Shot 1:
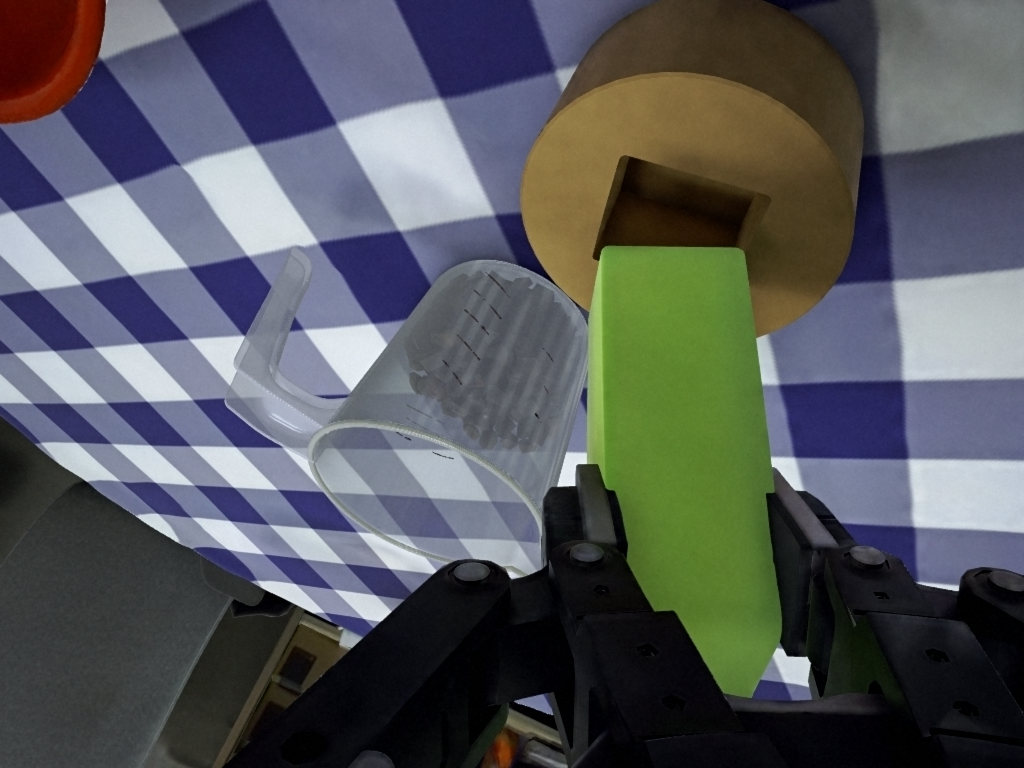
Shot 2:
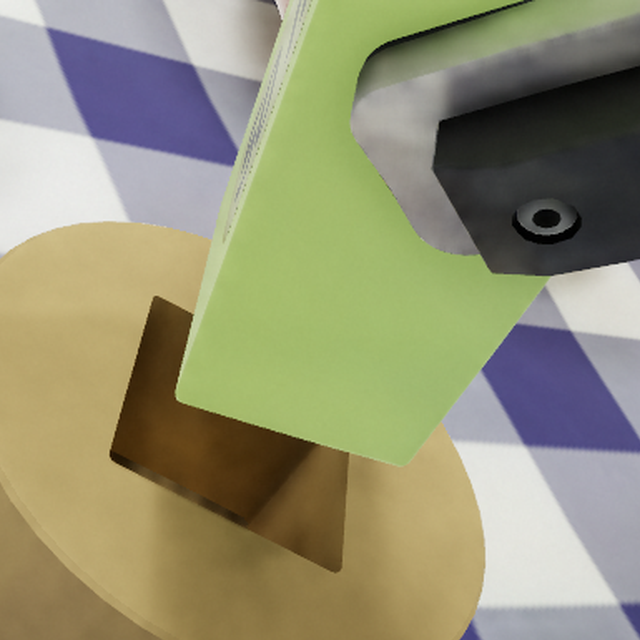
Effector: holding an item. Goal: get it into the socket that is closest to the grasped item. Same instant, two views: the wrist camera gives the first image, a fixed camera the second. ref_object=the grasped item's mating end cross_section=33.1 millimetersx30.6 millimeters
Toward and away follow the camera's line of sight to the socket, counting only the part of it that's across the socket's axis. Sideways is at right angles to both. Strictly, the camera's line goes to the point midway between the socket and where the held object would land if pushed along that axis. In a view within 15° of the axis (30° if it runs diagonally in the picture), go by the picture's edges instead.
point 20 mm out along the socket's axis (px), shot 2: [317, 331]
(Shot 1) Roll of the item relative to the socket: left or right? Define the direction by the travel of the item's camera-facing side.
left
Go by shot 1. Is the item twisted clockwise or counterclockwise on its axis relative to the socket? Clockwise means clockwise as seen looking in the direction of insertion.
counterclockwise
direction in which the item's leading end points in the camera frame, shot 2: [-0.16, 0.43, 0.89]
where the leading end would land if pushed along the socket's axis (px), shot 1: [675, 232]
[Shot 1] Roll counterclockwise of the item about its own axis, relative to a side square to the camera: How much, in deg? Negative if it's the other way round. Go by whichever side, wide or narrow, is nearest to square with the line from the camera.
-12
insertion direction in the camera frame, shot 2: [-0.44, 0.60, 0.67]
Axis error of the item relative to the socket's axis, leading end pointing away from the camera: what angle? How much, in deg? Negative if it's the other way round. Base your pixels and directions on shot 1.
-14
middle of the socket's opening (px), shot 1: [675, 230]
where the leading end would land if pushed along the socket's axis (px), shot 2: [239, 427]
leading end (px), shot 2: [305, 342]
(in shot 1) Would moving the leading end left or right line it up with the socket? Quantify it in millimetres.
0.3 mm left
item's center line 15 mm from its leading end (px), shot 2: [339, 277]
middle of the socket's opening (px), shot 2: [242, 427]
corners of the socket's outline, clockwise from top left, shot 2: [153, 293], [355, 397], [340, 575], [106, 462]
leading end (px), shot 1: [661, 277]
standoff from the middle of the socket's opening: 17.8 mm
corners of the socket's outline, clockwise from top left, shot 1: [618, 151], [772, 196], [725, 300], [591, 258]
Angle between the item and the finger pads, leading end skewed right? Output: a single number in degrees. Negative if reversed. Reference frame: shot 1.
0
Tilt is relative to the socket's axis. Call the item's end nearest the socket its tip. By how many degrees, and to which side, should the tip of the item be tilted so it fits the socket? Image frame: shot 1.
18° to the right
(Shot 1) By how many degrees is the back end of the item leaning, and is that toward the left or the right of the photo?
18°, toward the right.
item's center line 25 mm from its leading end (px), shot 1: [667, 371]
